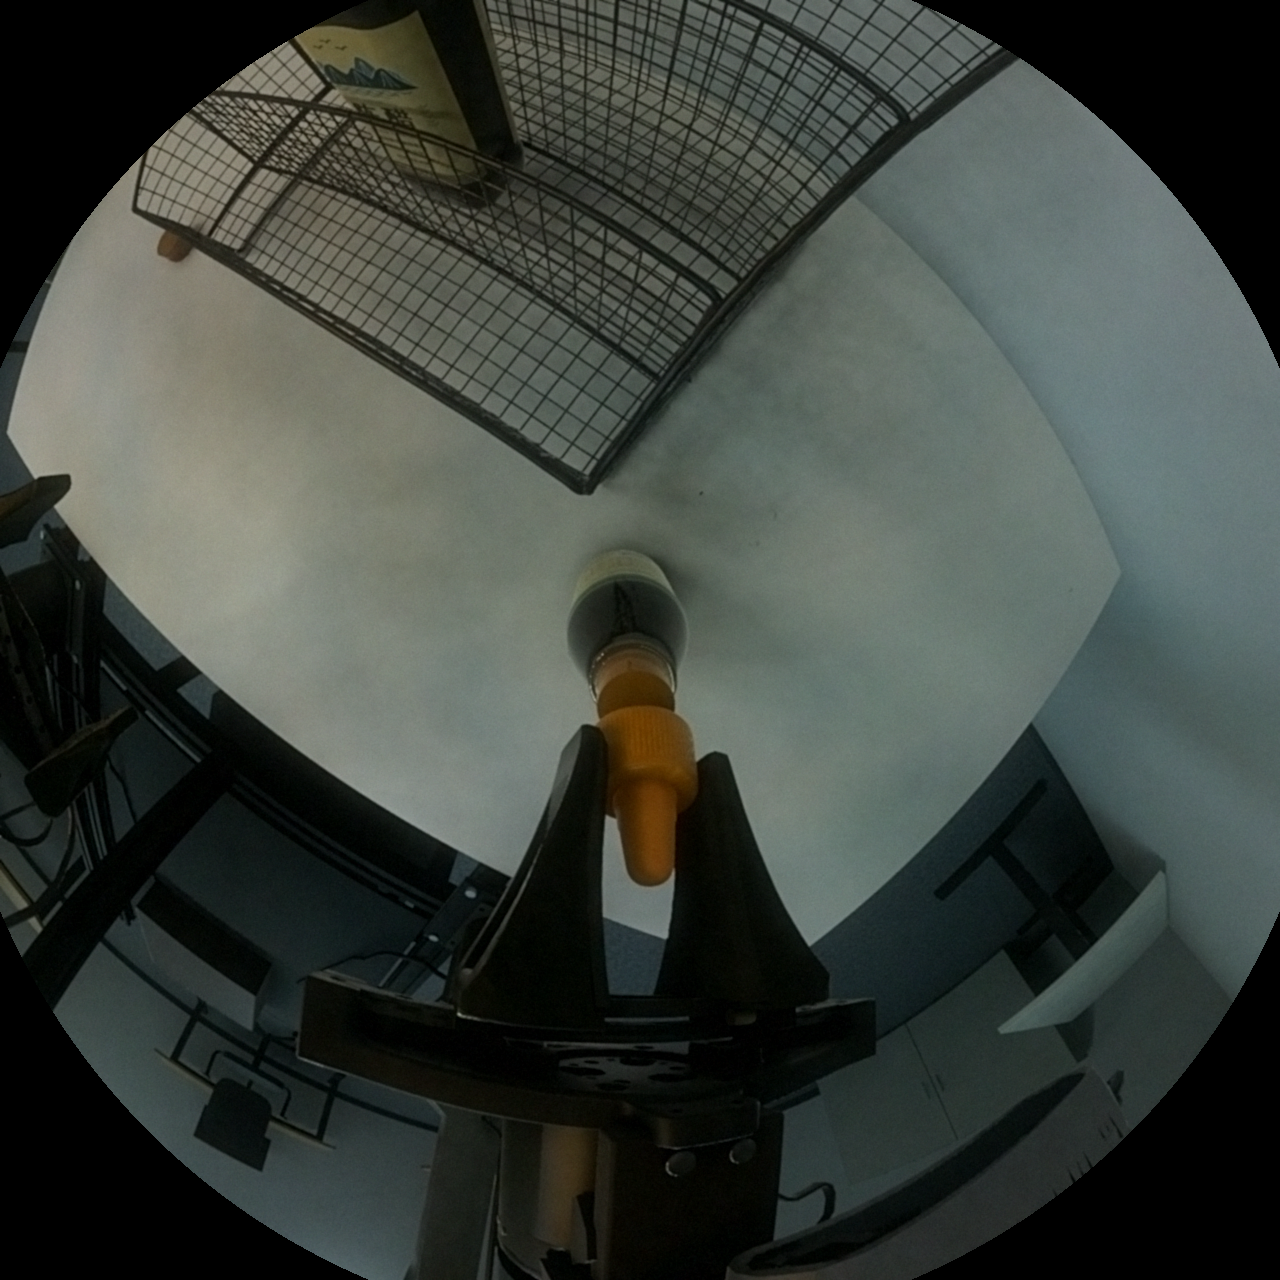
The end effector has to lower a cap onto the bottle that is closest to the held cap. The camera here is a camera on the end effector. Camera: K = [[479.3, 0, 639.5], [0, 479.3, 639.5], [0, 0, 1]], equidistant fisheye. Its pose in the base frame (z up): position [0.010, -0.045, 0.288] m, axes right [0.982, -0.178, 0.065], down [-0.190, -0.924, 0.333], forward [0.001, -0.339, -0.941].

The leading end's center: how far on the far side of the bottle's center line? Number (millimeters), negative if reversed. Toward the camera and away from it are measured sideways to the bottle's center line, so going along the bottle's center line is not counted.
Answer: 4.5

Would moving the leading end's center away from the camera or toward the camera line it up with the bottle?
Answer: Toward

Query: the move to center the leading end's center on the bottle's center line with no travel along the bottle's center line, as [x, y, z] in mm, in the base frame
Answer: [0.4, 4.5, 0.0]

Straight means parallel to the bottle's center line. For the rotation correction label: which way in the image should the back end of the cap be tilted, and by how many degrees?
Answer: Right, 2°

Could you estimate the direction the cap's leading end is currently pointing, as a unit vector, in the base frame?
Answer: [0.06, 0.30, -0.95]

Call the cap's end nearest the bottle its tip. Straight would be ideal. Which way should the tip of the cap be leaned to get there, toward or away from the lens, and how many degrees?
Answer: Away from the lens, 18°

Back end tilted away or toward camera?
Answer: away
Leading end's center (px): (640, 741)
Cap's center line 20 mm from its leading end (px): (644, 796)
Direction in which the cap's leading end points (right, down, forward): [-0.06, -0.61, 0.79]
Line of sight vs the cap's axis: 50°
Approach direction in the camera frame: [-0.07, -0.33, 0.94]
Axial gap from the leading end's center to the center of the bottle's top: 13.6 mm
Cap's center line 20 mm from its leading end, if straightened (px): (645, 780)
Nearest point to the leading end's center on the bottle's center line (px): (638, 728)
